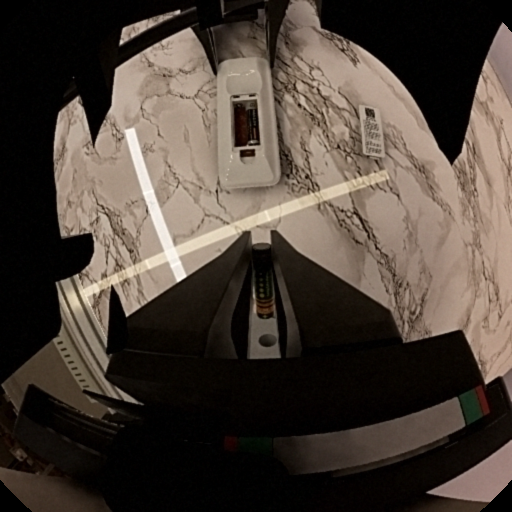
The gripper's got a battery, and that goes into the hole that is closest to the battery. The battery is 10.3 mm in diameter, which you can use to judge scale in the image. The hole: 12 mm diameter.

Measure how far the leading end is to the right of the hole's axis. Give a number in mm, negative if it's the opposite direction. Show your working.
Leading end at (265, 314), hole at (267, 340)
Gap along the axis ≈ 26.2 mm
Pushed straight in, it lands at (267, 345)
Its miss has a component of 0.7 px to the left
Scale that way ≈ 1.57 px/mm
Offset = 0.7 / 1.57 = 0.4 mm
Answer: -0.4

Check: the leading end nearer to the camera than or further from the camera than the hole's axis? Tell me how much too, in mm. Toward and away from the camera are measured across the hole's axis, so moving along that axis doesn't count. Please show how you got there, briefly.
Leading end at (265, 314), hole at (267, 340)
Gap along the axis ≈ 26.2 mm
Pushed straight in, it lands at (267, 345)
Its miss has a component of 5.4 px nearer to the camera
Scale that way ≈ 1.12 px/mm
Offset = 5.4 / 1.12 = 4.8 mm
Answer: 4.8 mm nearer

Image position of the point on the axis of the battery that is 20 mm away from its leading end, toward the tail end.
(263, 285)

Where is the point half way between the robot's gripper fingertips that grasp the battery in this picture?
(261, 241)

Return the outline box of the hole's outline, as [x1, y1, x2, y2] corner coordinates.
[258, 333, 277, 347]

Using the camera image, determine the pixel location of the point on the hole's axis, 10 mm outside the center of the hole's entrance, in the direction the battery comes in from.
(267, 329)

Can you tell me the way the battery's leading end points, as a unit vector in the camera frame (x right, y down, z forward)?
[0.07, 0.89, 0.46]

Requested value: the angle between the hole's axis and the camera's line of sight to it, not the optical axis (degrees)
43

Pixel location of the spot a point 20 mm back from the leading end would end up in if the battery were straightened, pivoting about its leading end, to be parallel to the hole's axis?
(263, 285)
